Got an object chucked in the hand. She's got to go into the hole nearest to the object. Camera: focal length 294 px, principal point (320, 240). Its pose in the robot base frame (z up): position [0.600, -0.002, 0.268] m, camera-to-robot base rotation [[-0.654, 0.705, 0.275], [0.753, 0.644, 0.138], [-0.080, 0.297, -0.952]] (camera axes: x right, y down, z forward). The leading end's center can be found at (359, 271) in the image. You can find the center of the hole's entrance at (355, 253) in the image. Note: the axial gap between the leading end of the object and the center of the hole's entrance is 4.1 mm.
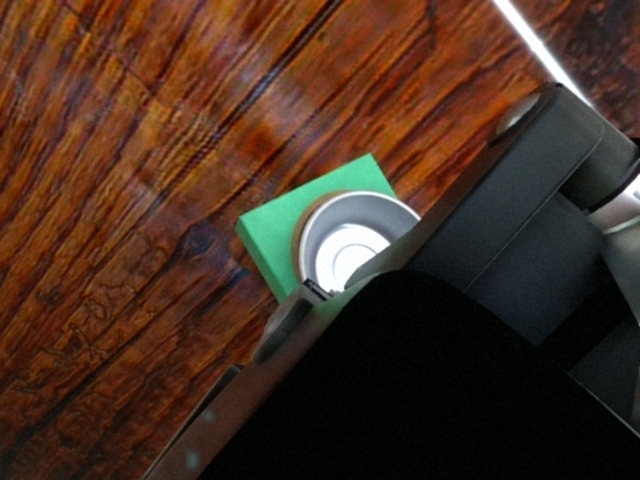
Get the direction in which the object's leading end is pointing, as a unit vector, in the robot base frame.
[0.66, 0.12, -0.74]
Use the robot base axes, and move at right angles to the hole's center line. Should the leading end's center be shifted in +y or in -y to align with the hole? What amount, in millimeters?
-y, 6 mm
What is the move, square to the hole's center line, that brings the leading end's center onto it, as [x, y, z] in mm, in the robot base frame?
[-6.8, -6.3, -5.5]
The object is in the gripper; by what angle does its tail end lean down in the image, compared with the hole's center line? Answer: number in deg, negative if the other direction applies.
-7
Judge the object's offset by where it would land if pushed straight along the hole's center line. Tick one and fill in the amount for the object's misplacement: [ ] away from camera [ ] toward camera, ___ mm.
Toward camera, 4 mm
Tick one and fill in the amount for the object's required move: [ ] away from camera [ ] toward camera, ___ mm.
Away from camera, 4 mm
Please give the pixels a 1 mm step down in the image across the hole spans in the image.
1.8
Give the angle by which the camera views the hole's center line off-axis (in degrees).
29°
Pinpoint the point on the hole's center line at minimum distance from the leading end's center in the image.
(358, 251)
